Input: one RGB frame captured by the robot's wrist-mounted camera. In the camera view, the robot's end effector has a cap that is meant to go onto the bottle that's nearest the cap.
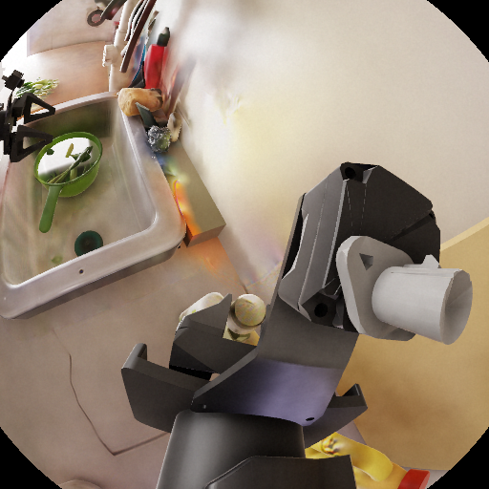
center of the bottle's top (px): x=240, y=329
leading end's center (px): x=242, y=317
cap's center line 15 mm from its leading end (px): x=246, y=313
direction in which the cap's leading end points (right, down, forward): [-0.23, 0.50, 0.83]
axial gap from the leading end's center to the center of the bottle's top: 16.5 mm
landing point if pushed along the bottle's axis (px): x=234, y=319

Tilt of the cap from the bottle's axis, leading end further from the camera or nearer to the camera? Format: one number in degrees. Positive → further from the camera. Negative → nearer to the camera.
10

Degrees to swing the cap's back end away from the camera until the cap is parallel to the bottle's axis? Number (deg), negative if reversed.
10

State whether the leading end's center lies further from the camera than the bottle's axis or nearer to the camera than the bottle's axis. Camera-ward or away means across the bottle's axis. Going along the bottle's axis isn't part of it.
nearer

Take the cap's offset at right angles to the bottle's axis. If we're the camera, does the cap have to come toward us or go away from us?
away from us
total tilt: 12°
